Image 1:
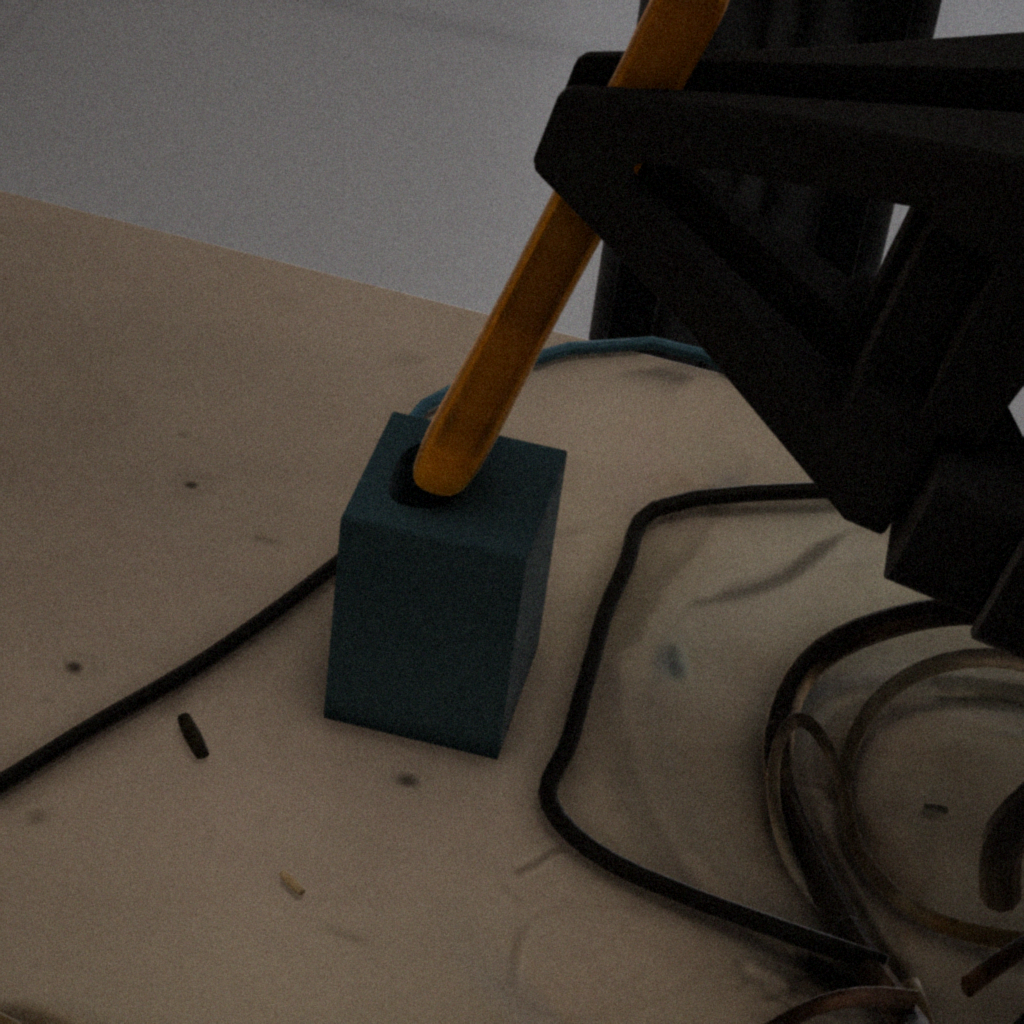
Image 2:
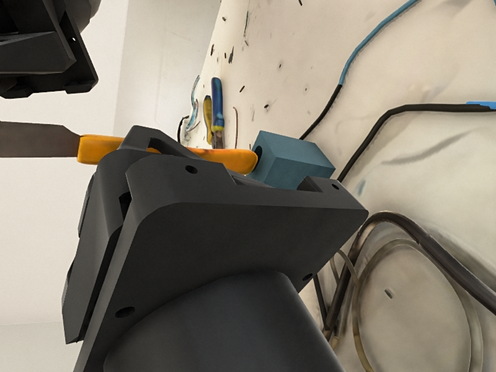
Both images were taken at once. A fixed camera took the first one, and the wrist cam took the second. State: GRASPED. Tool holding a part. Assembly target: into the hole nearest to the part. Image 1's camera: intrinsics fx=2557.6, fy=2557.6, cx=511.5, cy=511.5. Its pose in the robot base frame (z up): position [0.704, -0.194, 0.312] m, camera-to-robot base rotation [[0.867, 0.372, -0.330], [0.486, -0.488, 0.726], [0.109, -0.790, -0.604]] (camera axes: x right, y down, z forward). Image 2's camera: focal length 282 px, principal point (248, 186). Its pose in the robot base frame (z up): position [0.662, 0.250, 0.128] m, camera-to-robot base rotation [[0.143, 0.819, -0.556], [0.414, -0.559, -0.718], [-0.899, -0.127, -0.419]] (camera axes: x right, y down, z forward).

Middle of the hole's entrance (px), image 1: (428, 474)
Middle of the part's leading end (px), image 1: (436, 479)
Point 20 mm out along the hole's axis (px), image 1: (439, 380)
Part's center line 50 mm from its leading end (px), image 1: (558, 251)
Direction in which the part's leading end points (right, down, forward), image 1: [-0.41, 0.74, 0.54]
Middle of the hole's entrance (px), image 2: (255, 159)
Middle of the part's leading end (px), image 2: (252, 163)
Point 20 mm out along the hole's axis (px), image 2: (227, 153)
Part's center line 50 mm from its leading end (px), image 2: (186, 158)
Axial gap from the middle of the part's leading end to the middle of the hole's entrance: 1.3 mm
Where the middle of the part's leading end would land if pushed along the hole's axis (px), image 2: (254, 163)
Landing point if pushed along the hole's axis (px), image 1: (435, 485)

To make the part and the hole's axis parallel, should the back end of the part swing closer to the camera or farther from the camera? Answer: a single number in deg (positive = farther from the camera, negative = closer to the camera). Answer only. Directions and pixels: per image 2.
18

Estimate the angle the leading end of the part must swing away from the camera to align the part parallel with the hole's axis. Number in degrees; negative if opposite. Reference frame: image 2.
-18

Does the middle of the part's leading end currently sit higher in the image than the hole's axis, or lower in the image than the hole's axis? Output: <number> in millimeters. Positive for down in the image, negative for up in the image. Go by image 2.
3.2

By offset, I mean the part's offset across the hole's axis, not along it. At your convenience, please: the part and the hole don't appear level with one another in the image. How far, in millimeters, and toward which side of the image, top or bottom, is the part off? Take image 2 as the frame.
Toward the bottom, 3.2 mm

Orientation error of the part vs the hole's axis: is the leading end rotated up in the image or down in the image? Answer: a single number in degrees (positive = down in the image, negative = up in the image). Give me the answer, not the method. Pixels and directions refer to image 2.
-4
